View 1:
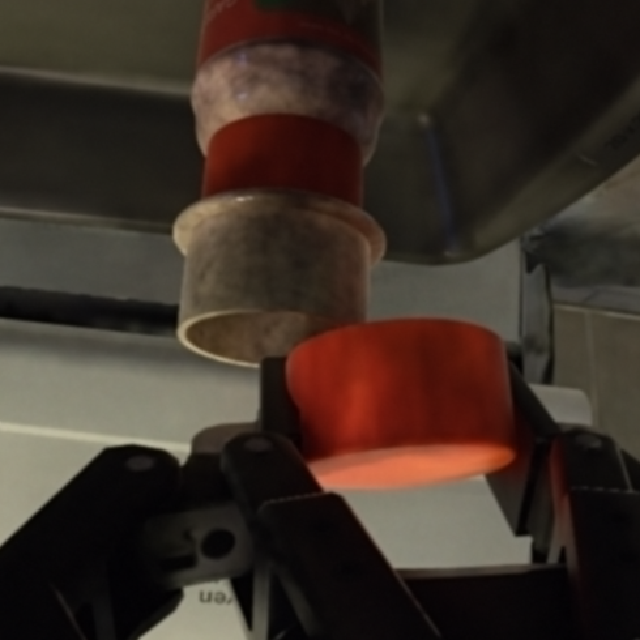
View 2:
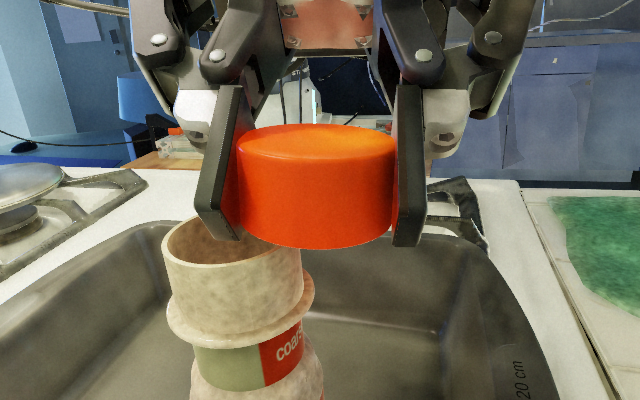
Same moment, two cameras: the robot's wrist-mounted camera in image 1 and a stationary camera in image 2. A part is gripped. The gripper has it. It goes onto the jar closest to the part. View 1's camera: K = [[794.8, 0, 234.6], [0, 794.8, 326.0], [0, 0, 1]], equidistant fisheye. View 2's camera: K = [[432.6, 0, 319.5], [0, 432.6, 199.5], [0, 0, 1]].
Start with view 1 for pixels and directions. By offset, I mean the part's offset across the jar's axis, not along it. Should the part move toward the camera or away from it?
away
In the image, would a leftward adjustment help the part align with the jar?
Yes
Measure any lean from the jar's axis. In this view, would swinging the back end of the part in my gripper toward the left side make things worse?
No
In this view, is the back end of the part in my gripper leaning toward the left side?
No
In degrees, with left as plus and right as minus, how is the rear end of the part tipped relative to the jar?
-5°
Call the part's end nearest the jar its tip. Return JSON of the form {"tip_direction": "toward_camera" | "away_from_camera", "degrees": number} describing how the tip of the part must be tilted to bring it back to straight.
{"tip_direction": "toward_camera", "degrees": 2}
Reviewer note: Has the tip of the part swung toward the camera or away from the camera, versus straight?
The tip has swung 2° away from the camera.
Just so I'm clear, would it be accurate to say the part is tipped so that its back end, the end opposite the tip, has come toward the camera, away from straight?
Yes
